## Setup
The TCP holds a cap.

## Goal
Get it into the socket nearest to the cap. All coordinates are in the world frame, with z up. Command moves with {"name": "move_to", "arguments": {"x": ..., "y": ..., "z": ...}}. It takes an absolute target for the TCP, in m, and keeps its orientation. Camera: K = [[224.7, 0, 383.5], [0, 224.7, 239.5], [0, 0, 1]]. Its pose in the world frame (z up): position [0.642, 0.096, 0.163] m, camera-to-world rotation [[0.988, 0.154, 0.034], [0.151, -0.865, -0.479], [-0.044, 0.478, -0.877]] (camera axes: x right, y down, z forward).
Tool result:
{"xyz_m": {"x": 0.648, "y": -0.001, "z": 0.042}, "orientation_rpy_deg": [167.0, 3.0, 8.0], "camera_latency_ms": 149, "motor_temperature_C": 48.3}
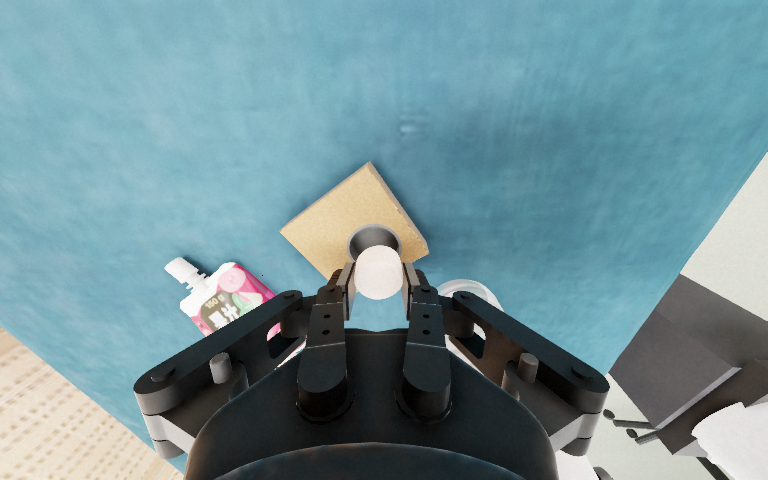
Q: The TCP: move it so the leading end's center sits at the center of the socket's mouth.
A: {"name": "move_to", "arguments": {"x": 0.643, "y": 0.005, "z": 0.032}}

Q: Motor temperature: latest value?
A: 48.3 C

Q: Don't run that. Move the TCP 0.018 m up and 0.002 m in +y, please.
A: {"name": "move_to", "arguments": {"x": 0.648, "y": 0.001, "z": 0.060}}
